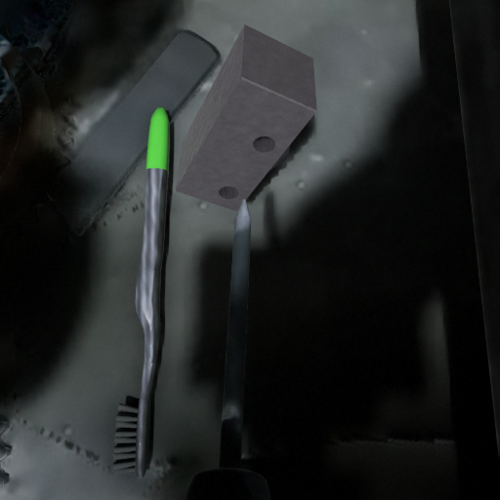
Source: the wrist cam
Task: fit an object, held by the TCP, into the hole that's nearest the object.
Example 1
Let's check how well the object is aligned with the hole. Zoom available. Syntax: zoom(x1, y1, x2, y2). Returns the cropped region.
zoom(160, 110, 350, 300)
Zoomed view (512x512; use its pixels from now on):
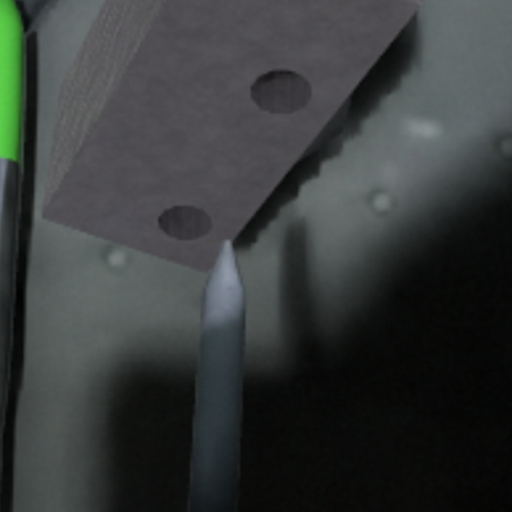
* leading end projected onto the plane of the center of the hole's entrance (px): (234, 79)
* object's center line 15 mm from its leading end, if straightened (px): (222, 346)
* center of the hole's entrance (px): (281, 92)

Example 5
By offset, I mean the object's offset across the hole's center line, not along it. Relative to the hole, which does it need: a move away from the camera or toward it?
away

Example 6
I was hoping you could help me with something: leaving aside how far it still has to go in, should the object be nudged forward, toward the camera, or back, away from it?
back
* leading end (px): (227, 242)
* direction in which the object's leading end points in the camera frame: [0.03, -0.84, 0.55]
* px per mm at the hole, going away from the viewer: 5.6

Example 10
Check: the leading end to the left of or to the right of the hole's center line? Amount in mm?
left, 6.2 mm
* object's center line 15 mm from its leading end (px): (222, 346)
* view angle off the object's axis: 51°
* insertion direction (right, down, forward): [0.03, -0.84, 0.55]
